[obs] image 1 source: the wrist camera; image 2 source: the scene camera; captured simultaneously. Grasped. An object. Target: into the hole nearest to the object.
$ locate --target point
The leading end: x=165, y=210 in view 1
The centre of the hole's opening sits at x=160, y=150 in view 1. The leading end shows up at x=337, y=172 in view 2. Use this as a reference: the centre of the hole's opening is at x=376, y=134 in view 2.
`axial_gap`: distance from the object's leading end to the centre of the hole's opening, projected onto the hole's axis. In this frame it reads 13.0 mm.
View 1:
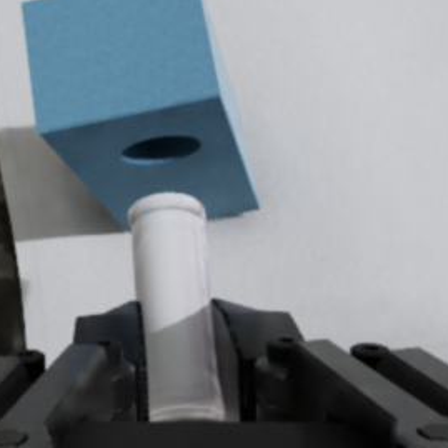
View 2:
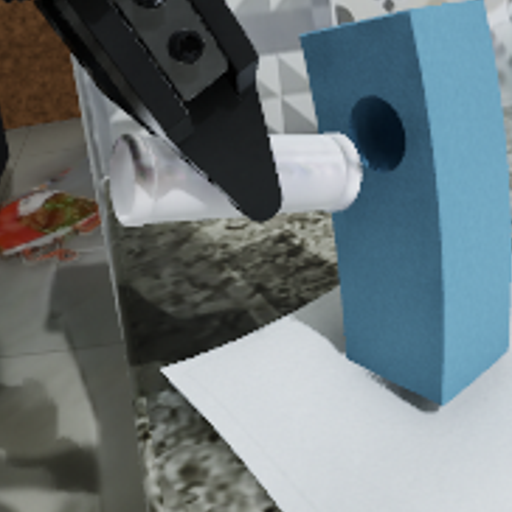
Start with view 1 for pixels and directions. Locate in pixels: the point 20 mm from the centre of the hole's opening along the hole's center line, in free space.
x=174, y=232

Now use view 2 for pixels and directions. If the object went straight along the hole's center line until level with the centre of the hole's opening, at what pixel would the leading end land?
x=374, y=157

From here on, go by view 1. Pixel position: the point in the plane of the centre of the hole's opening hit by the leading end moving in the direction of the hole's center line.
x=156, y=159

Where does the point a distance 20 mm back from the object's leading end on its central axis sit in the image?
x=172, y=288

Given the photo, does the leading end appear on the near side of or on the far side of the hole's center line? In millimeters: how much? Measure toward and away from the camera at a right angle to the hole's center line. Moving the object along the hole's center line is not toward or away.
6.2 mm to the far side

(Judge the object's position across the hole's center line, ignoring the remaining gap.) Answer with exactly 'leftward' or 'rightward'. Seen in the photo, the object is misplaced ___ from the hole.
leftward

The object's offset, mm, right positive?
-1.2 mm

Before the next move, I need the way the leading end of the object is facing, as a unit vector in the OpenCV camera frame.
[-0.01, -0.79, 0.61]

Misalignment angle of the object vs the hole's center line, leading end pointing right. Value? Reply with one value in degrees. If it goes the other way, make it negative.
4

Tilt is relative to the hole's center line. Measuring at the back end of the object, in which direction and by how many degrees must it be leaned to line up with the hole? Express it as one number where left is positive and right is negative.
-4°

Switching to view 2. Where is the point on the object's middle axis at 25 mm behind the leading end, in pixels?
x=247, y=175

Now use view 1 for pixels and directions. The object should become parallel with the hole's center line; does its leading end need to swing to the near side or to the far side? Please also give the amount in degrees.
13 degrees to the near side

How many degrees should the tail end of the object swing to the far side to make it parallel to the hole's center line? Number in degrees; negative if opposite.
13

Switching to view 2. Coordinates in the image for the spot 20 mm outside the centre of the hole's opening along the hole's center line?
x=316, y=155
